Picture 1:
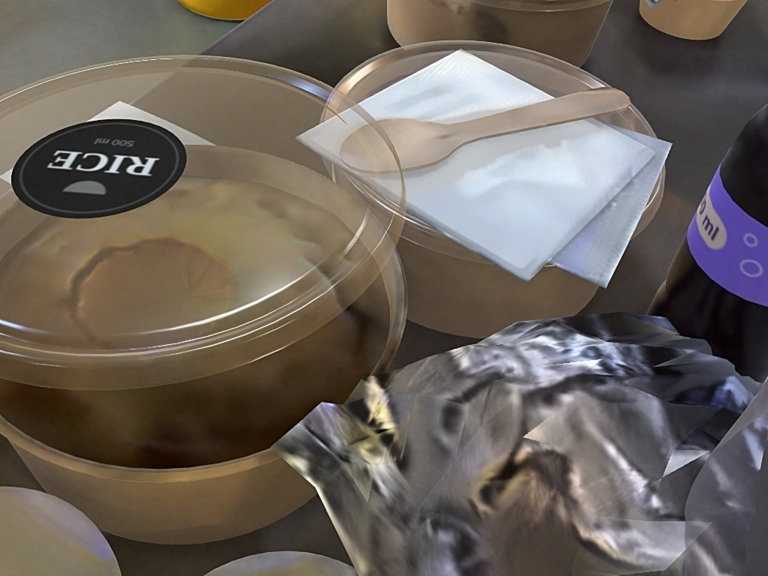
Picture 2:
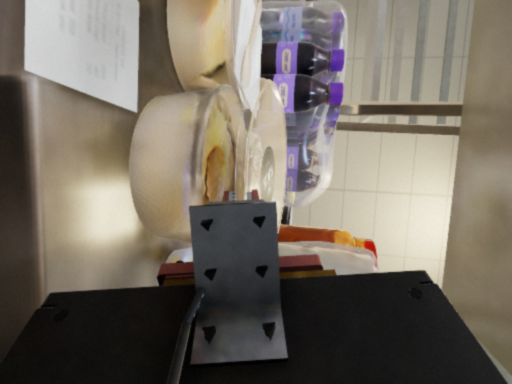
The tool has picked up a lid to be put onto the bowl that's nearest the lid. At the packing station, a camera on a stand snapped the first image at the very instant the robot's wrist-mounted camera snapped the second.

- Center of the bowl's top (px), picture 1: (186, 279)
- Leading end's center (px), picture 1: (156, 193)
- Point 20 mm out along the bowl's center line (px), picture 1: (181, 234)
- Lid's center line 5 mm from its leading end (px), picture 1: (153, 180)
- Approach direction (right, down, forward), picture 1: [-0.10, 0.68, 0.73]
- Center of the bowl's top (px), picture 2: (229, 170)
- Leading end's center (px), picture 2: (264, 172)
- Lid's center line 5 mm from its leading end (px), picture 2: (270, 172)
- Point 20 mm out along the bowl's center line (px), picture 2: (251, 171)
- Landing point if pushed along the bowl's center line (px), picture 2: (227, 170)
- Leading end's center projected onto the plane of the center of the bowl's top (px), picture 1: (166, 269)

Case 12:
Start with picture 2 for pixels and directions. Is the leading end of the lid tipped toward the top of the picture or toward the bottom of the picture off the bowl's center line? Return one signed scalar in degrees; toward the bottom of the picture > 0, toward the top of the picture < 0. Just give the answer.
0

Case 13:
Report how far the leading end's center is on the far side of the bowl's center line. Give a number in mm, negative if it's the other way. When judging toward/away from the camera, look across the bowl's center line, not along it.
-8.0

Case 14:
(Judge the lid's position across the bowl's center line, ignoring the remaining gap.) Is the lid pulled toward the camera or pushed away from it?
pulled

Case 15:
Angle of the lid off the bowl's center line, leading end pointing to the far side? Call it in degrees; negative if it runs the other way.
5

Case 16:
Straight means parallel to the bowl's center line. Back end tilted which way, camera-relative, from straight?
Toward the camera.

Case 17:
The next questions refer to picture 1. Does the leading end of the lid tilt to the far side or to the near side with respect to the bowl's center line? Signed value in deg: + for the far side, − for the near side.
-4
